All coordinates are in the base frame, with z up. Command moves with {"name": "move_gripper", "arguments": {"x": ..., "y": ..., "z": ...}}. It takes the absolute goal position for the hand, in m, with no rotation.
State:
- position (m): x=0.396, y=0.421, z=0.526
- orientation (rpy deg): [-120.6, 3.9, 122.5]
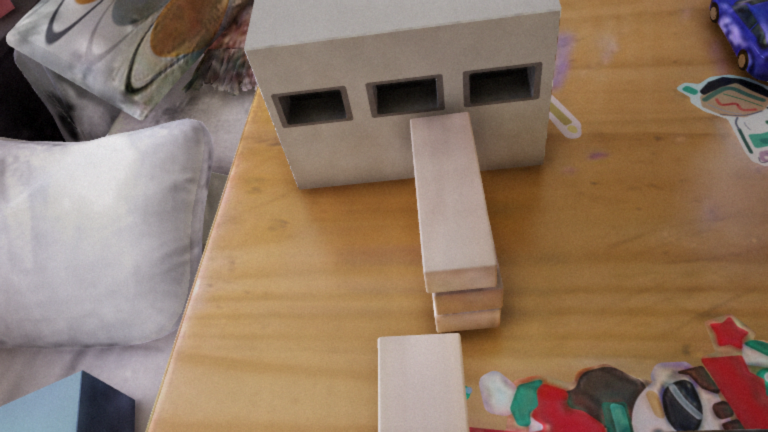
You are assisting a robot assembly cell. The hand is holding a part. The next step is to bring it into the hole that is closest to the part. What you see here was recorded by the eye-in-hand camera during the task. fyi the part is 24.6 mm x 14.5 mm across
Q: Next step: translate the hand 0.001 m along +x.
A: {"name": "move_gripper", "arguments": {"x": 0.397, "y": 0.421, "z": 0.526}}
